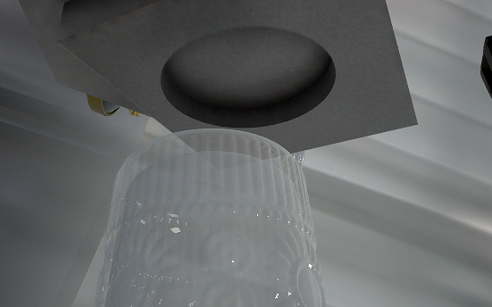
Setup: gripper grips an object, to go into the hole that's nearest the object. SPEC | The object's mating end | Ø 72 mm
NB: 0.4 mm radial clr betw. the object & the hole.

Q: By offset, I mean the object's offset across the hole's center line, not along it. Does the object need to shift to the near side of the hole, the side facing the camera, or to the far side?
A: near
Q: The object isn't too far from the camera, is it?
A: Yes, it is.
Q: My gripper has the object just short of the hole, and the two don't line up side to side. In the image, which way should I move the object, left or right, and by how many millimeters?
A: Right, 16.0 mm
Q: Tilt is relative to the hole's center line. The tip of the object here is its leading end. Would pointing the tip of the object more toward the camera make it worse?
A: No
